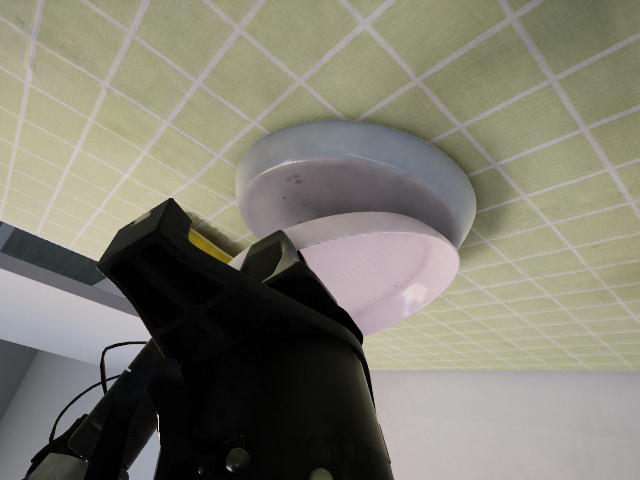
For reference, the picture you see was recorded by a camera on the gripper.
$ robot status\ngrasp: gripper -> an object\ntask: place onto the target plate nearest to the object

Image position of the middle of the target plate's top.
(346, 233)
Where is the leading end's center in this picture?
(326, 280)
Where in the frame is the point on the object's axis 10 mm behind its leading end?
(330, 292)
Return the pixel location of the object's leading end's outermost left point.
(213, 301)
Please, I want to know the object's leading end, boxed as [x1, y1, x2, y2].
[211, 209, 434, 326]
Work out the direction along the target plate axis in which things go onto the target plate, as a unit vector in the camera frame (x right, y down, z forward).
[0.19, -0.86, 0.48]
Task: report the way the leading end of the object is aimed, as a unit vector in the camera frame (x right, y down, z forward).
[-0.24, -0.82, 0.52]
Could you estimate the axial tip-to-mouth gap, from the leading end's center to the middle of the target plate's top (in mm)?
36.4 mm
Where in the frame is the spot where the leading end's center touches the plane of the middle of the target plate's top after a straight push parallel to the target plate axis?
(335, 238)
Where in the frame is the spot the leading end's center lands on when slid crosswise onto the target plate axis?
(338, 276)
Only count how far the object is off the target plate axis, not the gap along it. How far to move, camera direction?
11.0 mm toward the camera.
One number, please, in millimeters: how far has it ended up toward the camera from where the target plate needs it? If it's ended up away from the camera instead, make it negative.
-11.0 mm
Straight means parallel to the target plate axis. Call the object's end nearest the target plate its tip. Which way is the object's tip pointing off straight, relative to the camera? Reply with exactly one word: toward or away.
away
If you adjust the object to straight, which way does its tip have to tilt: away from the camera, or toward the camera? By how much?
Toward the camera, 5.0 degrees
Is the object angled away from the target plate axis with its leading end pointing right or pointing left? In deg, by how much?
left, 24.2°
